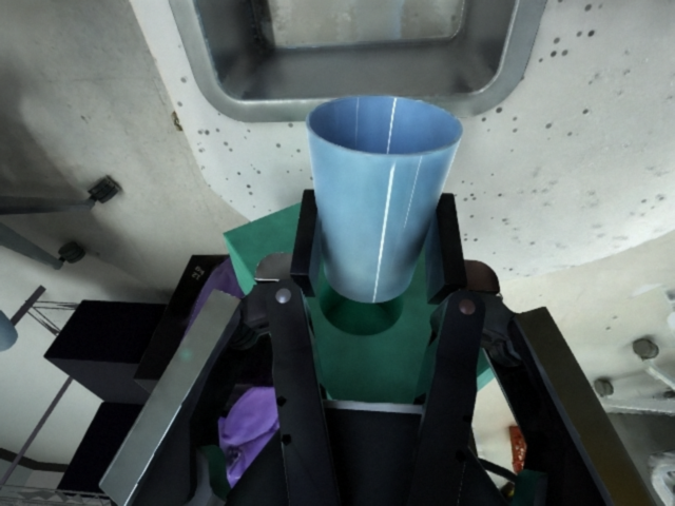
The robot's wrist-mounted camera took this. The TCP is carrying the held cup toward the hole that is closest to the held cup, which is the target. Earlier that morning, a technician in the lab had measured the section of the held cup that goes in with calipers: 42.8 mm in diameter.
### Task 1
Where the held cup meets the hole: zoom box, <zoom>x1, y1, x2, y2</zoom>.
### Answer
<zoom>190, 50, 570, 430</zoom>
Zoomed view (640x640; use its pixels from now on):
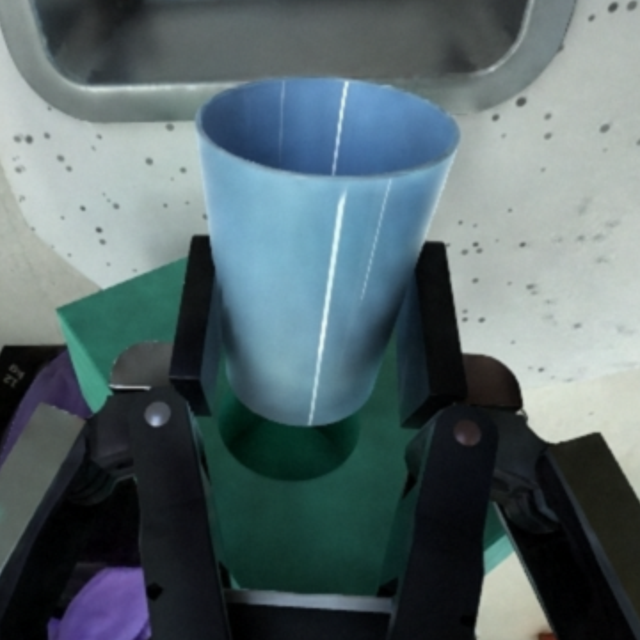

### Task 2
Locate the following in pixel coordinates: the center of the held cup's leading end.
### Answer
(299, 372)

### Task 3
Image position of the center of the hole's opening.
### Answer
(288, 417)

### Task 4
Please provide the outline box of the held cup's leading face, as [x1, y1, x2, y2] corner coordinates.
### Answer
[226, 324, 373, 428]

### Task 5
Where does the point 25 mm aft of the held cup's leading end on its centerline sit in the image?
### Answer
(307, 295)

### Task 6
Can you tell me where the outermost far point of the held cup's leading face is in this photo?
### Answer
(305, 325)

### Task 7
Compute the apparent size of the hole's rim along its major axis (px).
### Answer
143 px

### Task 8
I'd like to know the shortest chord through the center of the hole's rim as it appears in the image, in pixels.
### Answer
116 px

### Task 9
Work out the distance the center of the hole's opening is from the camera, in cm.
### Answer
18.2 cm

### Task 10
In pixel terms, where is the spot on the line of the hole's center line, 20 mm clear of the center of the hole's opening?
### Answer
(293, 376)

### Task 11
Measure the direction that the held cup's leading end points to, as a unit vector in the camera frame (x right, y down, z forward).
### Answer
[-0.01, 0.75, 0.67]

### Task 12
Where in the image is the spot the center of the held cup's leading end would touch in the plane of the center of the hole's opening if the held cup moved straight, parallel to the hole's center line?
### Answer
(291, 438)

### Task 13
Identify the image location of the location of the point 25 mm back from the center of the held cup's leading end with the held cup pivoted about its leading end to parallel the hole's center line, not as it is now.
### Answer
(308, 301)

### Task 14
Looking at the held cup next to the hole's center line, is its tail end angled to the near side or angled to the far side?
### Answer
Far side

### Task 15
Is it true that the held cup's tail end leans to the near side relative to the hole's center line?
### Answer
No

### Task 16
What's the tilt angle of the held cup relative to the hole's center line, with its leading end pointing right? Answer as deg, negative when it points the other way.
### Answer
0.7

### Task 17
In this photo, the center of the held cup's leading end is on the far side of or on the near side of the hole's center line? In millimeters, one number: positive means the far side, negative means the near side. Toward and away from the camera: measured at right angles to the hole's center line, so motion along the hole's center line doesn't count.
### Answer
-7.4

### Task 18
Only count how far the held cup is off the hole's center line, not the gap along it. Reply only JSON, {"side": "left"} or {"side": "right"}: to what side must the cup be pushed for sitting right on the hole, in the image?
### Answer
{"side": "left"}
